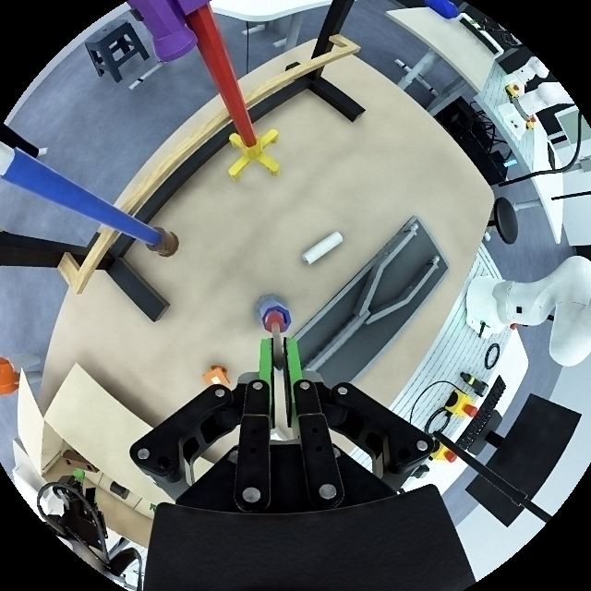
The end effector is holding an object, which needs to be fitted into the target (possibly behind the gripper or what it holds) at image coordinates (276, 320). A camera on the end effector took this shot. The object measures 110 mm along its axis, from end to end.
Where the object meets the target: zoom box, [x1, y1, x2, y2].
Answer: [220, 270, 320, 370]
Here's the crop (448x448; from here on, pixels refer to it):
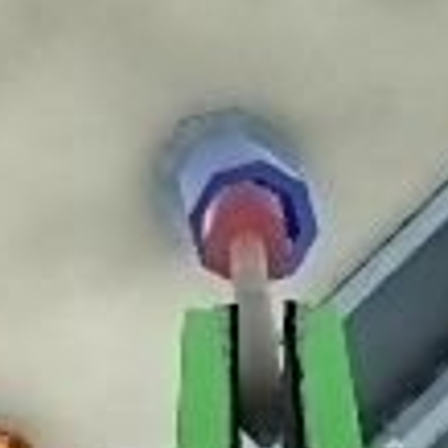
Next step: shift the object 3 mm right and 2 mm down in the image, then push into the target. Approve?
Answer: Not yet. Swing the object's back end 4.0 degrees right and 6.6 degrees up in the image, pivoting on its leading end. Then make that move, and guide it straight in.
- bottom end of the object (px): (245,219)
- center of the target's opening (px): (253,225)
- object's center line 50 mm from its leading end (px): (251,292)
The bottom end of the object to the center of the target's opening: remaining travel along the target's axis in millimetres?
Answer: Can't tell exactly when looking along the axis: probably 2 to 29 mm. A side view would help.
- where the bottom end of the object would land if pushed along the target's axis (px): (242,215)
